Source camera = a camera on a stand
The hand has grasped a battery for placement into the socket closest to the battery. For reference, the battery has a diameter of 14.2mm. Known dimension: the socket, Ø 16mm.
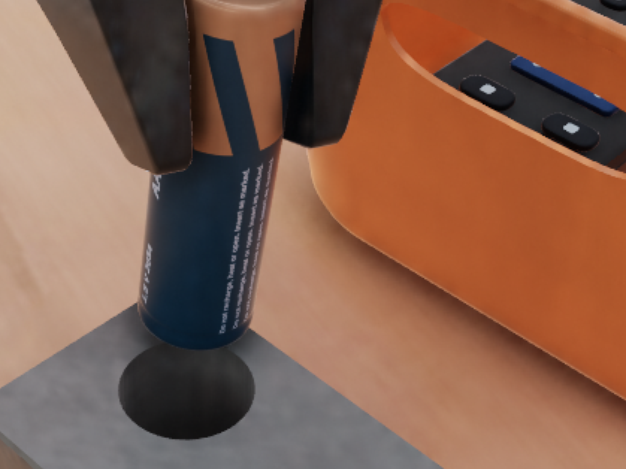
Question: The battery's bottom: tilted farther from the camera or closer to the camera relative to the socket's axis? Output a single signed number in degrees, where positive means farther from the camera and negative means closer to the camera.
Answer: 1
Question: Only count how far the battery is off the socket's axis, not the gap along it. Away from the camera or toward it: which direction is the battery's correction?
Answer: Toward the camera.
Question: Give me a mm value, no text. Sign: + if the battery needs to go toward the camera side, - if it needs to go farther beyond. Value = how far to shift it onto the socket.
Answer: 11.6
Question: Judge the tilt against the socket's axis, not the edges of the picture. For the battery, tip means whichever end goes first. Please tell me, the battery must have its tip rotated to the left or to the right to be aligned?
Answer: To the right.
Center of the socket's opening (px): (186, 388)
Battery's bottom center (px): (195, 311)
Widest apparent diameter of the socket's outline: 137 px
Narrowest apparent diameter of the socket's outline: 100 px
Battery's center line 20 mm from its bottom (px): (211, 186)
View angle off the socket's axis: 43 degrees
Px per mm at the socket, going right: 8.6
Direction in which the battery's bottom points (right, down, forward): [-0.14, 0.75, 0.65]
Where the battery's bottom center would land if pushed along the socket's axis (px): (195, 318)
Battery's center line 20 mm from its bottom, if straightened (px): (195, 184)
